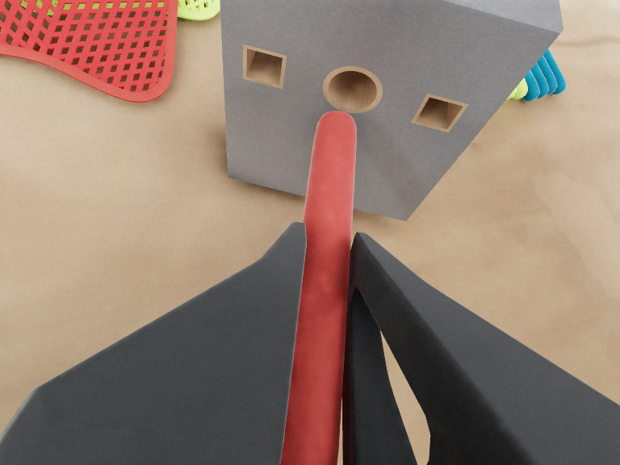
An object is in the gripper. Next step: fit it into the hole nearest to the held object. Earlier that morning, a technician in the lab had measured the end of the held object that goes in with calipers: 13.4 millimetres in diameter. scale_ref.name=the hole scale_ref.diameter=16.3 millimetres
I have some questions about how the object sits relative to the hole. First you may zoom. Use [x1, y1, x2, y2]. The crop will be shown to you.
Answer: [230, 60, 450, 280]
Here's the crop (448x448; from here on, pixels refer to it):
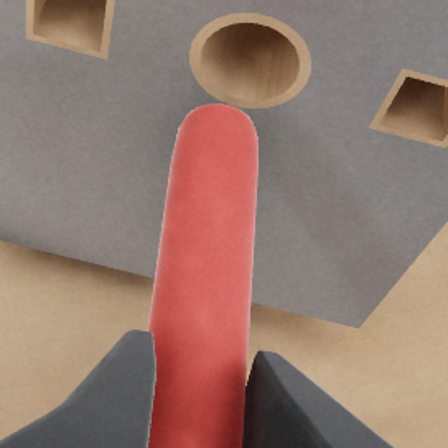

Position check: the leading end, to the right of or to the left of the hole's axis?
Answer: left

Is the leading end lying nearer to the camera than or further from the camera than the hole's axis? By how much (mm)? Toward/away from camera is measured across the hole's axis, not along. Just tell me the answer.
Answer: further, 0.3 mm

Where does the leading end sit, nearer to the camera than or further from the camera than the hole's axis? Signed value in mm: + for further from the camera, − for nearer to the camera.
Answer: 0.3

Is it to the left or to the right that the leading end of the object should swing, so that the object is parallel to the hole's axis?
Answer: right

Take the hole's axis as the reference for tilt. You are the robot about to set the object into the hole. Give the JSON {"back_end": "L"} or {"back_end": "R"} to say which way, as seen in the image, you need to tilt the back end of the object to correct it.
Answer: {"back_end": "L"}

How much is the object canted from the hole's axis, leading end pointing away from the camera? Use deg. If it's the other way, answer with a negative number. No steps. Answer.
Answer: 1.6

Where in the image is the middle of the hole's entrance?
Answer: [249, 63]

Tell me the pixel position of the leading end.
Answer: [218, 128]

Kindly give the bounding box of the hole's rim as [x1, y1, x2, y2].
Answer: [200, 22, 299, 100]

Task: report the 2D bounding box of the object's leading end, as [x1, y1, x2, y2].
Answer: [179, 100, 256, 155]

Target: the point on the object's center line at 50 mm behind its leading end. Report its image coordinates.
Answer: [189, 422]

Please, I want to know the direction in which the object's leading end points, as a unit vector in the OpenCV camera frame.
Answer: [0.10, -0.87, 0.47]

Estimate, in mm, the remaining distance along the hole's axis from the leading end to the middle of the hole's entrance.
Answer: 14.6 mm

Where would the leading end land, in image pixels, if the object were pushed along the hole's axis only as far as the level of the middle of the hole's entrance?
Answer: [231, 61]
